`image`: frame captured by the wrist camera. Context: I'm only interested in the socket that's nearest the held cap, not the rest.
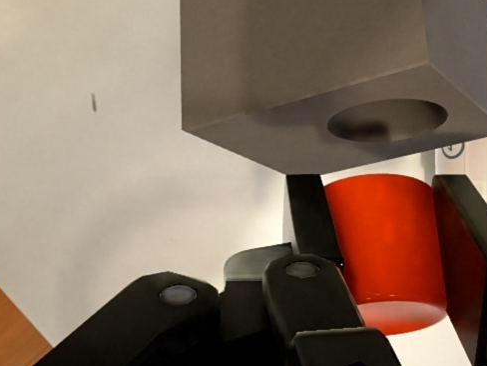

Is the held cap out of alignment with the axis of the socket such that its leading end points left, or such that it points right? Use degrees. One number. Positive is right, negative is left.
-1

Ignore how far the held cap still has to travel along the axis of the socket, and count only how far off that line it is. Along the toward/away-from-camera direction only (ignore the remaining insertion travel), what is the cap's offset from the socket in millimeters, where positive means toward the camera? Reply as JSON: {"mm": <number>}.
{"mm": 13.9}

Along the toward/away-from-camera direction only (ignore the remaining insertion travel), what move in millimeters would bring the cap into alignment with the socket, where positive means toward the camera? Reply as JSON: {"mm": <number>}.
{"mm": -13.9}

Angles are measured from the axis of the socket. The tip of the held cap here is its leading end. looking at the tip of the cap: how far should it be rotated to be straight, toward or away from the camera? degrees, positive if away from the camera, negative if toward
-9°

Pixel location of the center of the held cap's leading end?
(370, 201)

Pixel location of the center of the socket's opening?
(387, 121)

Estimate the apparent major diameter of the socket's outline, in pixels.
121

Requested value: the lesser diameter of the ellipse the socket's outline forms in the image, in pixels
42

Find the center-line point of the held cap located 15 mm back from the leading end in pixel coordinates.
(376, 269)

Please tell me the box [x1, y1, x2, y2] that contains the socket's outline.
[327, 98, 447, 142]

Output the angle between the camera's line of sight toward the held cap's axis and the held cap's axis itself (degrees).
66

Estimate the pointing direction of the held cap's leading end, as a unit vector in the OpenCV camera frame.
[-0.05, -0.88, 0.48]

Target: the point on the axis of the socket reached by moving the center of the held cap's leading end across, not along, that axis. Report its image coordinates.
(396, 215)

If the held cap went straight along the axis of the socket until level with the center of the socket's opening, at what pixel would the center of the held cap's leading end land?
(361, 102)

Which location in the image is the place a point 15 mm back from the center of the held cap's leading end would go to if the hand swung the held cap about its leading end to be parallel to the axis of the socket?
(376, 272)

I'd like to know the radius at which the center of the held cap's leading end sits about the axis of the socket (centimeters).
1.49
